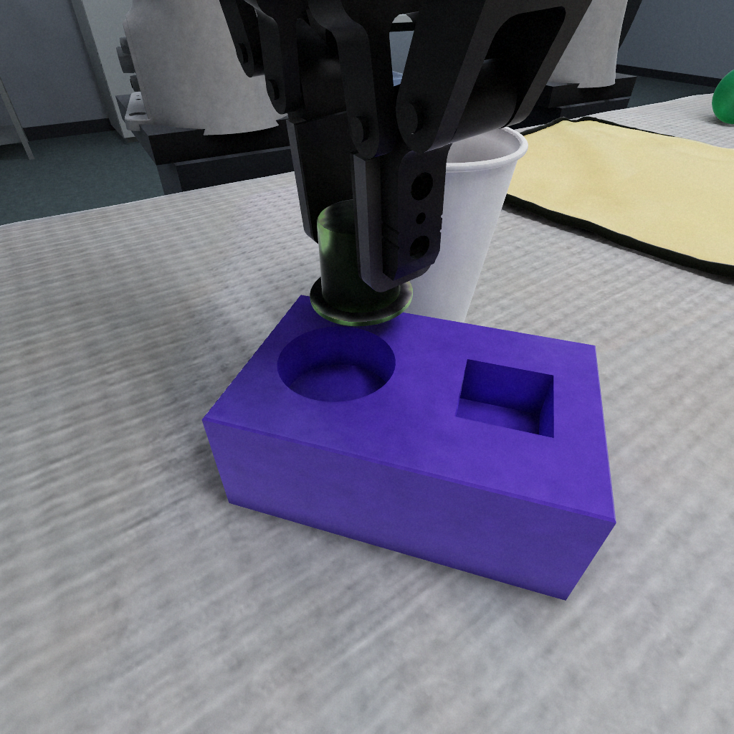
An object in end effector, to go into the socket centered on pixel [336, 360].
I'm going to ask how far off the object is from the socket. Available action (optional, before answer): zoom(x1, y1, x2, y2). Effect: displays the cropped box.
zoom(230, 250, 460, 480)
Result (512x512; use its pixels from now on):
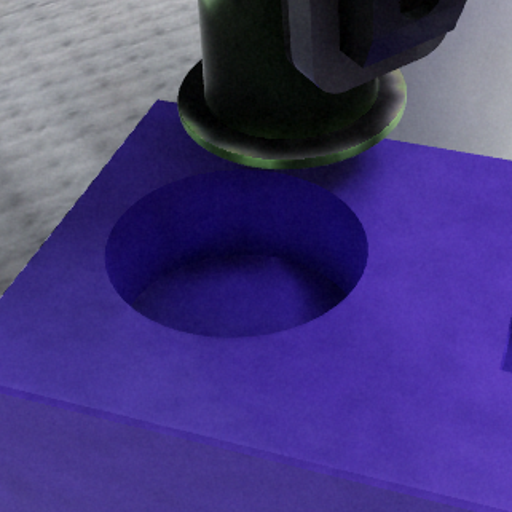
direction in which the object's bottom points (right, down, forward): [0.04, 0.72, 0.69]
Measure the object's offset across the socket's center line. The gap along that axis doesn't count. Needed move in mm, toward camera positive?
22 mm
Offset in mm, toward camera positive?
-22 mm
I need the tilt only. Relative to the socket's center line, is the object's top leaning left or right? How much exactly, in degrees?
left, 2.9 degrees
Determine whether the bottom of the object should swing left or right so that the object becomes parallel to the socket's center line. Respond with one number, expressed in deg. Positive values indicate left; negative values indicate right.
2.9
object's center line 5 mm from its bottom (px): [290, 71]
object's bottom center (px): [292, 99]
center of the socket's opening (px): [237, 245]
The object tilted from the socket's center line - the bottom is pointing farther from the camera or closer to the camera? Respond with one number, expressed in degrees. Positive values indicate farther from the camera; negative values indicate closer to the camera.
3.1
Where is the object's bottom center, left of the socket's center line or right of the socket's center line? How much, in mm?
right, 8 mm
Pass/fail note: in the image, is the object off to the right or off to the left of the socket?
Off to the right
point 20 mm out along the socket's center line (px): [231, 125]
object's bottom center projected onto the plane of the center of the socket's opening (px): [292, 156]
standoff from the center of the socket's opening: 10 mm
